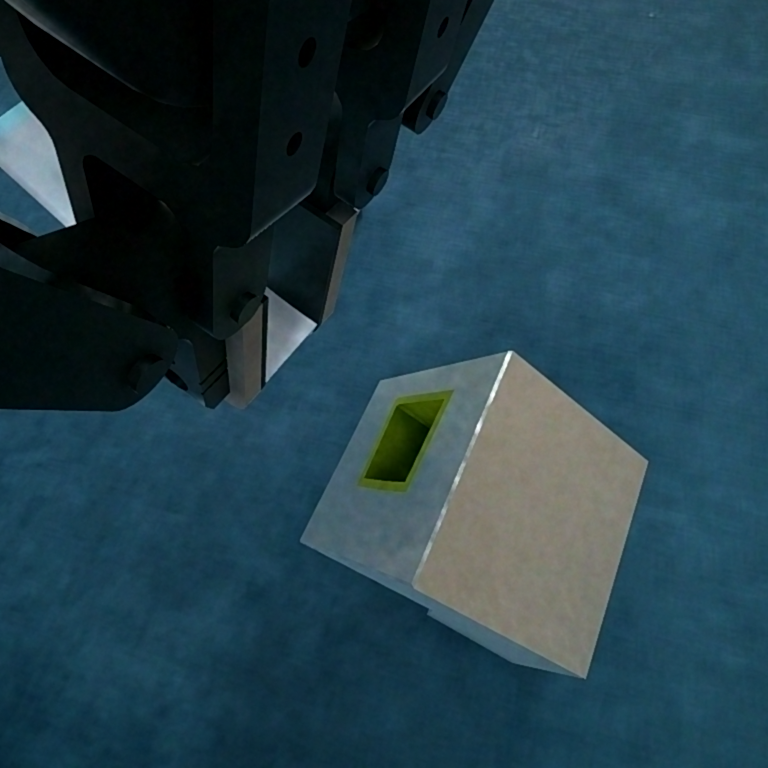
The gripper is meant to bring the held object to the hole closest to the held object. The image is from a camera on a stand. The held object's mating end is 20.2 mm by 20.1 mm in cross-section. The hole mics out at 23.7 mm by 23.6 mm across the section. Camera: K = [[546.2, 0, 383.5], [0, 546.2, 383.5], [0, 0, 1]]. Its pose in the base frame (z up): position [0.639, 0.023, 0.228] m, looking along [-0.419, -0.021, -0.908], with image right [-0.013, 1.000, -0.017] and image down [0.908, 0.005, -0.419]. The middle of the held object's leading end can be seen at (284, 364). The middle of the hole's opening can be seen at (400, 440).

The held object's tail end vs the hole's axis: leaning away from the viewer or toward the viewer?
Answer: away

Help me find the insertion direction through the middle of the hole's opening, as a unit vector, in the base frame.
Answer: [0.32, 0.76, -0.57]

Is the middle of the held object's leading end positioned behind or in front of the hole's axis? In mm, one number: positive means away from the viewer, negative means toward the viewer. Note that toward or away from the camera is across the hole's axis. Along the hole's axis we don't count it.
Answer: 0

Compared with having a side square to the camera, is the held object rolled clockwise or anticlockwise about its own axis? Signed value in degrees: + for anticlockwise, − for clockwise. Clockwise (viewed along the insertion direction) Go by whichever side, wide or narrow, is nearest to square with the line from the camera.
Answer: 9

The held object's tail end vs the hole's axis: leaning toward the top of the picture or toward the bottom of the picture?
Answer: up

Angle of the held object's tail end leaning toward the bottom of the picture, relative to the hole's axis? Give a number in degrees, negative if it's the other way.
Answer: -9

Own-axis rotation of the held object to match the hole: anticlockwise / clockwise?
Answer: anticlockwise

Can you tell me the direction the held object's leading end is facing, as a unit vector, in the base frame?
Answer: [0.49, 0.69, -0.53]
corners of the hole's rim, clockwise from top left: (397, 404), (445, 397), (406, 483), (361, 478)
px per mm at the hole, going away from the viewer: 1.7
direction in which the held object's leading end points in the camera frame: [0.69, 0.67, 0.26]
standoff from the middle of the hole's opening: 36 mm
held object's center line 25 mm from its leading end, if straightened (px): (190, 302)
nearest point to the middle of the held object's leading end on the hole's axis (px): (285, 364)
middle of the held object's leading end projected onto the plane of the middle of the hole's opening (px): (400, 440)
